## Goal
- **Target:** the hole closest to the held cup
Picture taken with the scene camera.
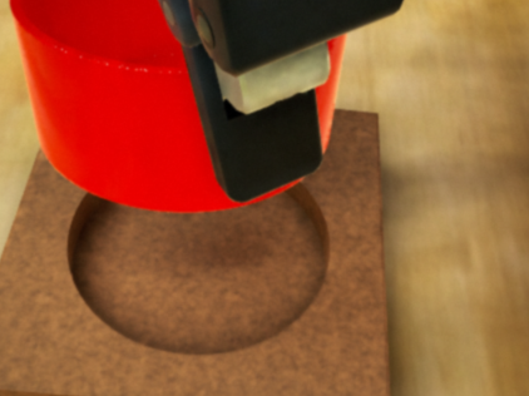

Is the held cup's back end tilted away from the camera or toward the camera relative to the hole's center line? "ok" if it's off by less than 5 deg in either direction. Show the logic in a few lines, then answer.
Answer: If it were straight, the held cup would be seen about 45° from end-on
It's seen about 57° from end-on
Its back end leans 57 - 45 = 12° away from the camera, so its leading end points toward the camera
So: Away
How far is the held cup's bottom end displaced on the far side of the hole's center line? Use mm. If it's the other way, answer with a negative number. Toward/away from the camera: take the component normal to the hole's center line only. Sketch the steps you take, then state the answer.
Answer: Leading end at [187, 126], hole at [201, 237]
Gap along the axis ≈ 37.6 mm
Pushed straight in, it lands at [188, 218]
Its miss has a component of 19.2 px away from the camera
Scale that way ≈ 2.8 px/mm
Offset = 19.2 / 2.8 = 6.9 mm
So: 6.9
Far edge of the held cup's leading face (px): [188, 58]
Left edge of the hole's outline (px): [67, 238]
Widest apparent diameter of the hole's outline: 263 px
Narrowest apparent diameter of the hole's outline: 210 px
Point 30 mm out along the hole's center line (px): [202, 167]
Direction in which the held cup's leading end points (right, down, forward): [-0.08, 0.76, 0.64]
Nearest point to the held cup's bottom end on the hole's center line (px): [202, 146]
